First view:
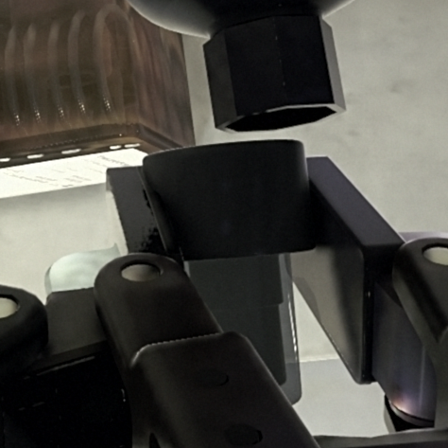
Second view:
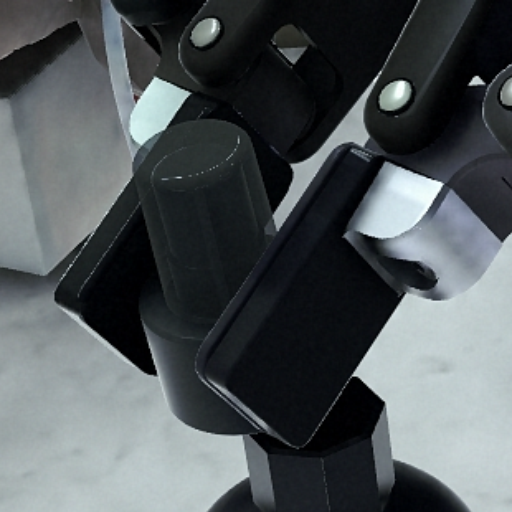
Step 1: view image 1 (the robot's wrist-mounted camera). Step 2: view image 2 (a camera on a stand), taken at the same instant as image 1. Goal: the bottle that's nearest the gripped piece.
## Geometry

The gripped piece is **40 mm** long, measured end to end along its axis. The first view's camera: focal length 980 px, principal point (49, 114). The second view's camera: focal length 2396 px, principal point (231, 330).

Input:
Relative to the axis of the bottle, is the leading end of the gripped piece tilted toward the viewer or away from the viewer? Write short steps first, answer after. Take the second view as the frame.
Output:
If it were straight, the gripped piece would be seen about 55° from end-on
It's seen about 53° from end-on
Its back end leans 55 - 53 = 2° toward the viewer, so its leading end points away from the viewer
=> away
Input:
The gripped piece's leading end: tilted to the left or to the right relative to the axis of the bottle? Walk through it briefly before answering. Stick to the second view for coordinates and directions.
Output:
Leading end at (252, 379)
30 mm back along its center line: (206, 210)
If it were straight, that would be at (223, 203)
The difference has a component of 17.9 px to the left
At about 7.29 px/mm, that's 17.9 / 7.29 = 2.5 mm
Its back end leans asin(2.5 / 30) = 5° that way, so its leading end points to the right
=> right
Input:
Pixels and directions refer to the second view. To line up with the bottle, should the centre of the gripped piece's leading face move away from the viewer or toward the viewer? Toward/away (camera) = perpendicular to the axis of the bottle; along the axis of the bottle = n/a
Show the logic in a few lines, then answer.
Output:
The second view: leading end at (252, 379), bottle at (312, 413)
The first view: leading end at (221, 149), bottle at (279, 119)
Let g be the gap along the axis, d the offset away from the second view's camera, and s the offset to the right in the second view
s ≈ -7.9 mm
In the second view it looks 6.1 mm out along the axis: 0.81 g + 0.59 d + 0.01 s = 6.1
In the first view it looks 3.3 mm out along the axis: 0.98 g - 0.14 d - 0.11 s = 3.3
Solving: g = 3.3 mm, d = 5.9 mm
=> toward
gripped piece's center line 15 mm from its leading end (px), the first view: (231, 242)
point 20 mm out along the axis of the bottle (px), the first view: (300, 244)
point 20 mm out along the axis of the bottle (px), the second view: (296, 298)
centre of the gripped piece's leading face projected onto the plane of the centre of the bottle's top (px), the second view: (255, 398)
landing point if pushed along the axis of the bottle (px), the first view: (218, 129)
